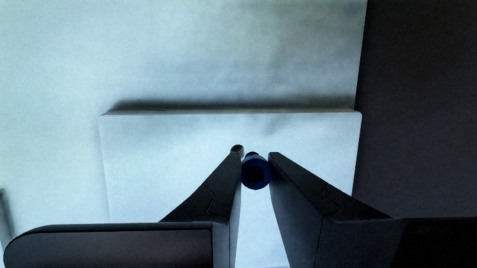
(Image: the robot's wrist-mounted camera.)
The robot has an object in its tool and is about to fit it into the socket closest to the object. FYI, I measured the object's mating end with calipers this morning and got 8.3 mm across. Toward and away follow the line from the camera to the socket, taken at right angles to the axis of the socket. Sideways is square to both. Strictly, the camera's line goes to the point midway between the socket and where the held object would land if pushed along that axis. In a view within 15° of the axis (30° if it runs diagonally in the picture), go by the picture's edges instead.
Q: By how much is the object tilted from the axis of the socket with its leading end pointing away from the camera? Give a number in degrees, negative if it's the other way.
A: 10.7
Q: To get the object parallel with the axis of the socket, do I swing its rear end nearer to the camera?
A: no
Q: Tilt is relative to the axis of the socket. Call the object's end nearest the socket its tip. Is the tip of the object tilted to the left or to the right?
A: The tip is tilted to the right.
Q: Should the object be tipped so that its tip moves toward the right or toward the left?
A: Its tip should move toward the left.
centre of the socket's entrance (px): [237, 152]
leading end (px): [252, 159]
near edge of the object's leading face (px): [249, 151]
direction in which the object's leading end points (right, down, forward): [0.01, -0.11, 0.99]
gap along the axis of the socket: 21 mm
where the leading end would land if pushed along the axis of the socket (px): [246, 147]
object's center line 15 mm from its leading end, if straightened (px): [258, 171]
